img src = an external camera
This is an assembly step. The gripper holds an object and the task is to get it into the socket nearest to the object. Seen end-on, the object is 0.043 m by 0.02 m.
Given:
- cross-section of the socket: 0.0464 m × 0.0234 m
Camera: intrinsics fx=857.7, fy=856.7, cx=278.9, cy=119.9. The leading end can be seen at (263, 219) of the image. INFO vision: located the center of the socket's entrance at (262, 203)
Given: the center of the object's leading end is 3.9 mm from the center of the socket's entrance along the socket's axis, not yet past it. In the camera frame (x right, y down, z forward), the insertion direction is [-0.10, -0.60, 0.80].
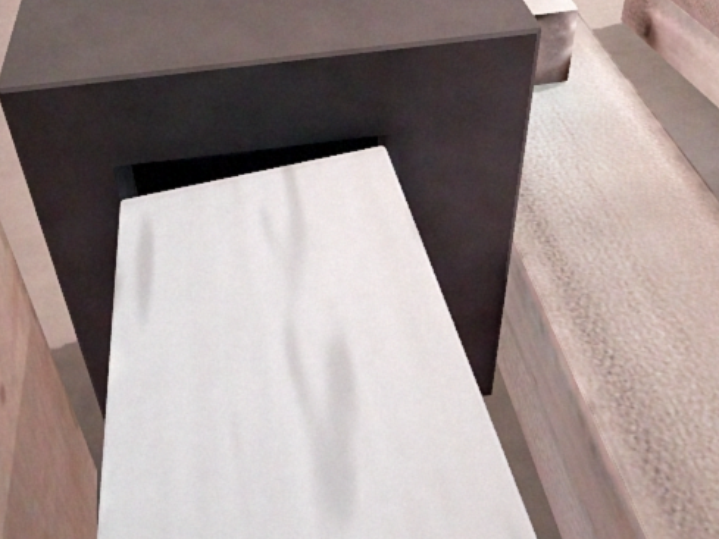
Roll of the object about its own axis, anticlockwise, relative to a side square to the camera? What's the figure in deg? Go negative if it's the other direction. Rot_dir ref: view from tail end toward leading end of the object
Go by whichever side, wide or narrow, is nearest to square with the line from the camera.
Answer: 4
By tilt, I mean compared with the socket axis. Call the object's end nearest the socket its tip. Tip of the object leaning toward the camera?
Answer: No
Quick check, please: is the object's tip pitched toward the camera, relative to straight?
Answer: No
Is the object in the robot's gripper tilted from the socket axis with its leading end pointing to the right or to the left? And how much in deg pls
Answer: 1 deg left
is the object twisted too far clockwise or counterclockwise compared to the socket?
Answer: counterclockwise
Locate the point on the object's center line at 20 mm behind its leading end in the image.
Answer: (276, 305)
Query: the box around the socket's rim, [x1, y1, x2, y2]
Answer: [112, 133, 399, 268]
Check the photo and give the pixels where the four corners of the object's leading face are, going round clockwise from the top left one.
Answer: (119, 199), (384, 143), (396, 237), (151, 289)
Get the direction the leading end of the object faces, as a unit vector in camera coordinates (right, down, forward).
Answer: [-0.11, -0.53, 0.84]
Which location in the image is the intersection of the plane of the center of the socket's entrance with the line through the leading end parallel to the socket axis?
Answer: (261, 203)
